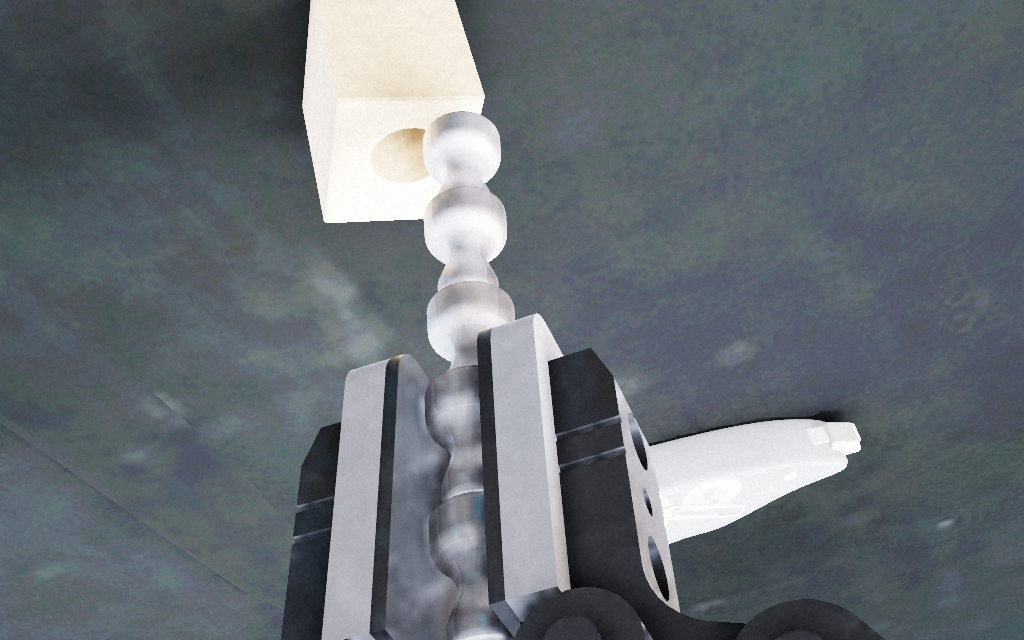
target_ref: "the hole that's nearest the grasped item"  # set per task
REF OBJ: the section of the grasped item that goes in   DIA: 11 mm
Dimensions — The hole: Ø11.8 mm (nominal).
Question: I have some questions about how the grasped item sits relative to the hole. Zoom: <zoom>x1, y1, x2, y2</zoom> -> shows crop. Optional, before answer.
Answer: <zoom>180, 0, 670, 490</zoom>
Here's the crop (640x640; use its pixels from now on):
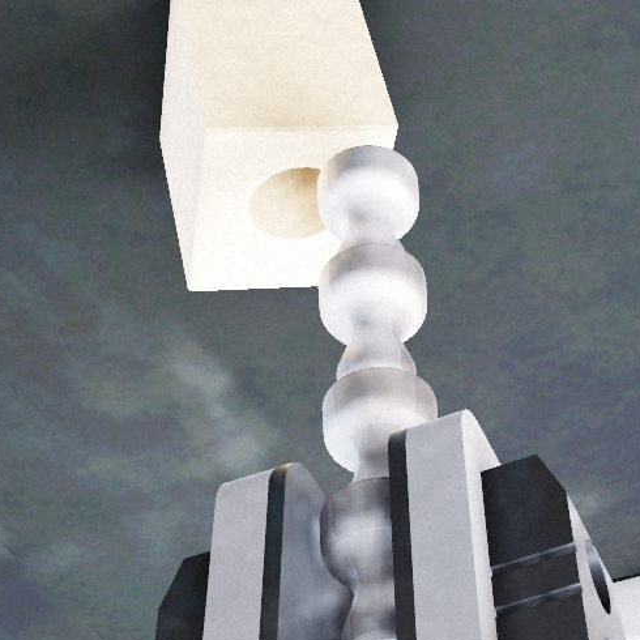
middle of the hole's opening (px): x=297, y=204
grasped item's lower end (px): x=367, y=182
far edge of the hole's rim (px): x=307, y=237
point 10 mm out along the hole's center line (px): x=313, y=266
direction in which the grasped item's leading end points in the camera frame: [-0.06, -0.73, 0.68]
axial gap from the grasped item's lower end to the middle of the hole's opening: 9.9 mm
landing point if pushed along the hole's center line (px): x=349, y=121
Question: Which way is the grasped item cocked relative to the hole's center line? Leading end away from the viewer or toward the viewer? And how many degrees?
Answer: away, 8°
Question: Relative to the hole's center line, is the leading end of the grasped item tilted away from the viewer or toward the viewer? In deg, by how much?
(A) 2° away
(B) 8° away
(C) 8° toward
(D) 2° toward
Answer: B
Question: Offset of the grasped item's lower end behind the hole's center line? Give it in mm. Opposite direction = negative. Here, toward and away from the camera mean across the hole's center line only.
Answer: -10.7
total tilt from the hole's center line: 12°
